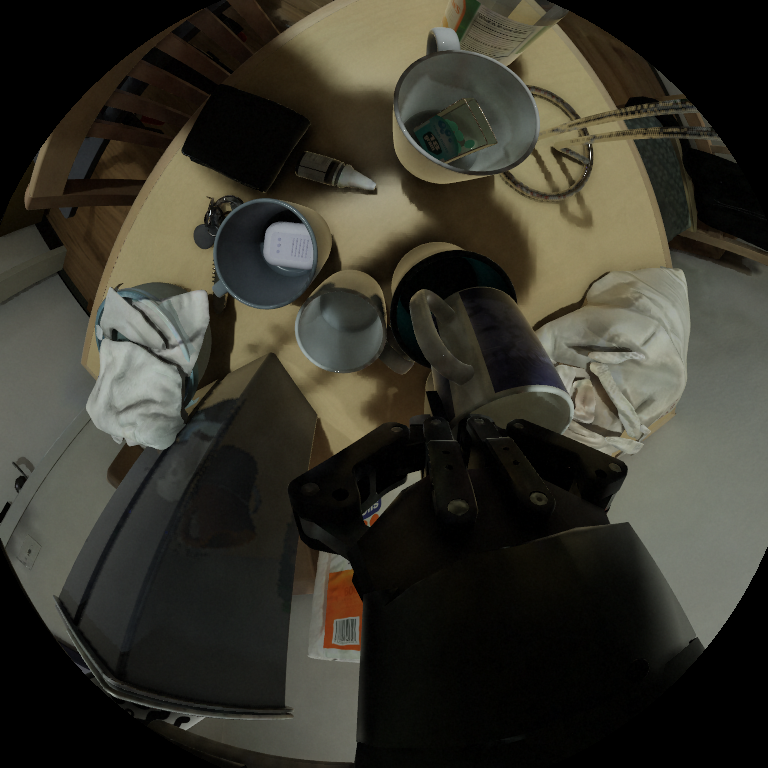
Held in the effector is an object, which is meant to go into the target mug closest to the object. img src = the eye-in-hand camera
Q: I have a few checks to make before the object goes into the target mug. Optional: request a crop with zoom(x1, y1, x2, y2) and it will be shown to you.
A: zoom(360, 230, 590, 460)
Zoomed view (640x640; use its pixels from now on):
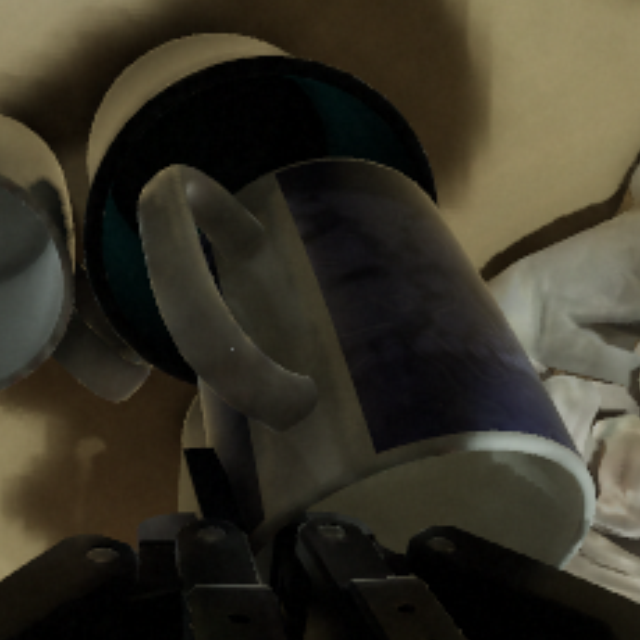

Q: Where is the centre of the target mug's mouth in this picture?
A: (270, 241)

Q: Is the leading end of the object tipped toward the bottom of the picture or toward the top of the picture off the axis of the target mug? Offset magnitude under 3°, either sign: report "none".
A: Up

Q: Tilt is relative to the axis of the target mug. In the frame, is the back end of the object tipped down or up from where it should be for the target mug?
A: down

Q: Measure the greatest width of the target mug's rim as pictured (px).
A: 330 px

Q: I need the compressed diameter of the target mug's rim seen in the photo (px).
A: 303 px

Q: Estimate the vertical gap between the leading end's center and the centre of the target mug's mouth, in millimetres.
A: 10.6 mm

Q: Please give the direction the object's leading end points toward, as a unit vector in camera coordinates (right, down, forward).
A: [0.00, -0.74, 0.67]

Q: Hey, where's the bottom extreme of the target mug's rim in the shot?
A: (251, 387)

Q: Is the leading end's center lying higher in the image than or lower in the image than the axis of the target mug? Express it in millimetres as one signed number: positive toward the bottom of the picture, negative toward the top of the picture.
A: 5.6

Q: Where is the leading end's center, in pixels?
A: (319, 276)

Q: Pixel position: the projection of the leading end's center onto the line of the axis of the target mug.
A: (279, 256)

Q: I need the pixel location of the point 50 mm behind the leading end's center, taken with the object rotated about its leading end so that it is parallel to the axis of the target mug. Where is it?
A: (379, 369)

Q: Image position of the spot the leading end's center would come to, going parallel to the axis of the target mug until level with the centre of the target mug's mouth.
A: (309, 261)

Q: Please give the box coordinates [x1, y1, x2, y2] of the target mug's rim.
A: [102, 75, 426, 384]

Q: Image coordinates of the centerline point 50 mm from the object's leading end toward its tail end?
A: (368, 410)
